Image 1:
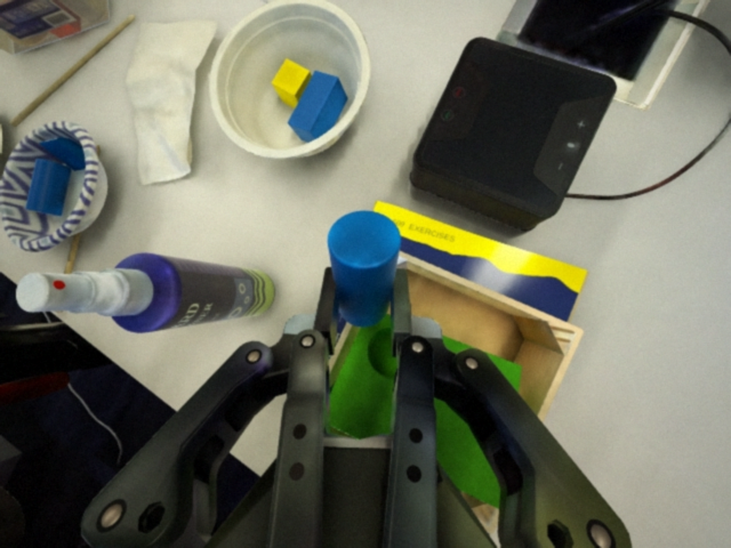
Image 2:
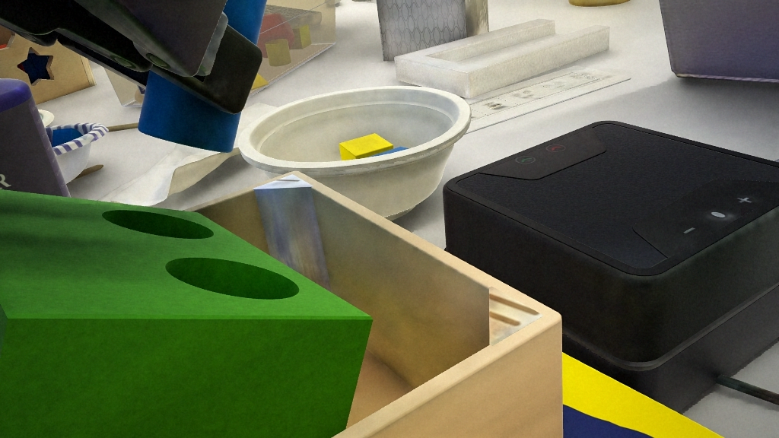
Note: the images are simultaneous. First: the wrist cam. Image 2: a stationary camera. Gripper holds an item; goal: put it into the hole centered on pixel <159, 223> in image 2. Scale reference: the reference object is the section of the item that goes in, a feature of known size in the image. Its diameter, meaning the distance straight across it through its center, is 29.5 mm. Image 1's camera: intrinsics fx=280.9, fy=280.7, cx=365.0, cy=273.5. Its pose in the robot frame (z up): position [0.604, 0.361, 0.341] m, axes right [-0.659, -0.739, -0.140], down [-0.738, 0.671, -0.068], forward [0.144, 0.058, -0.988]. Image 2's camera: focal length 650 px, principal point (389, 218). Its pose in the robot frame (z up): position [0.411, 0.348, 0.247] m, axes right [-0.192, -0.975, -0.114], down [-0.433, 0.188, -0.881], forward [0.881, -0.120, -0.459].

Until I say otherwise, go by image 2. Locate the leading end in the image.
(185, 142)
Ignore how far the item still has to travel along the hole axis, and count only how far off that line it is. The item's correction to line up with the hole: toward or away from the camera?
Toward
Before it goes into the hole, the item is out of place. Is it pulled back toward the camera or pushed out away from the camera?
Pushed out
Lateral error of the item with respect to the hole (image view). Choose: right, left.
Right
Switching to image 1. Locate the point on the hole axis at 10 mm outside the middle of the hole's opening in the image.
(393, 346)
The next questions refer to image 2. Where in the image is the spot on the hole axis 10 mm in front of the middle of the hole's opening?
(166, 189)
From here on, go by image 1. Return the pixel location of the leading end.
(363, 303)
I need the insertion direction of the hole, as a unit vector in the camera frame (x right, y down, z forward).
[0.00, 0.52, 0.85]
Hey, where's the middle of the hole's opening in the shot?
(392, 351)
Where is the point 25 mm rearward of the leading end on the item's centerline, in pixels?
(363, 281)
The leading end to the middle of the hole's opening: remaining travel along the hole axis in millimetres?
22 mm
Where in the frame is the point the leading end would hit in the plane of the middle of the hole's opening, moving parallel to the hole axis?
(363, 318)
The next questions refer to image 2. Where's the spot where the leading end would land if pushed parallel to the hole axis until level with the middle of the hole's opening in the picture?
(171, 208)
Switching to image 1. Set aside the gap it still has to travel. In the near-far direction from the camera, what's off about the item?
It's too far from the camera.
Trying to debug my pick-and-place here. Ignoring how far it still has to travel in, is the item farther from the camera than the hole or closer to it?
Farther
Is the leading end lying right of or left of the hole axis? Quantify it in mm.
20 mm left
